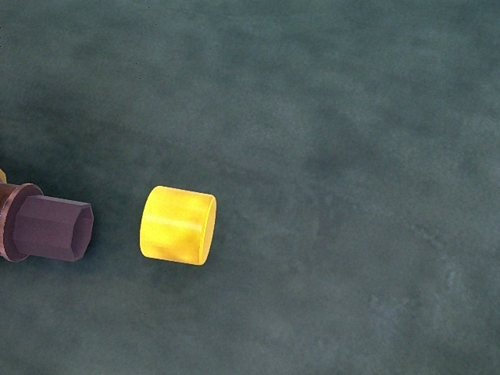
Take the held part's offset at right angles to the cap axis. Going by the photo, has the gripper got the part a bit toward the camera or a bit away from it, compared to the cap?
A bit toward the camera, 5.1 mm.

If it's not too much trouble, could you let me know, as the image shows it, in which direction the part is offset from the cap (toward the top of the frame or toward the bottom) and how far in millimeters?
Toward the bottom of the frame, 9.2 mm
